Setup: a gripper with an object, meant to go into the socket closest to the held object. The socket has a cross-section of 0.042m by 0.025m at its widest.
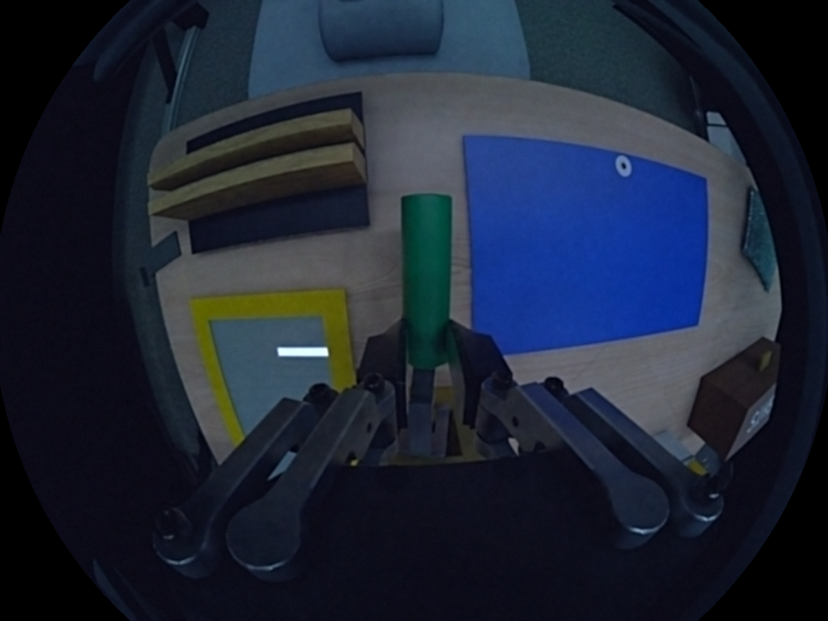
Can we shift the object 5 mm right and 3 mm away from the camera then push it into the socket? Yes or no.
No. Swing the object's back end 2° away from the camera, pivoting on its leading end. Twist it 9° counterclockwise, as seen from its back end. Then make that move, and guide it straight in.

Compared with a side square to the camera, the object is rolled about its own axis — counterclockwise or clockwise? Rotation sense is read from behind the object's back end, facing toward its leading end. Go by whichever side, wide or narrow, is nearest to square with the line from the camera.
Clockwise

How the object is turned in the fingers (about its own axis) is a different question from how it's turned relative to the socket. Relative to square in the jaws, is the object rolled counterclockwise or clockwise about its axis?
Clockwise
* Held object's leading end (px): (424, 430)
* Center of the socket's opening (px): (434, 430)
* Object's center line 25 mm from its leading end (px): (425, 392)
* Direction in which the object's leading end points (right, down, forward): [0.00, 0.95, 0.31]
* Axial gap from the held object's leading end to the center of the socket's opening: 2 mm
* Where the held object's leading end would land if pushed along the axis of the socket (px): (424, 433)
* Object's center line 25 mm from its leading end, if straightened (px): (425, 391)
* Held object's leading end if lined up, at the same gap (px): (434, 427)
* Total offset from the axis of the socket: 6 mm
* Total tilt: 2°
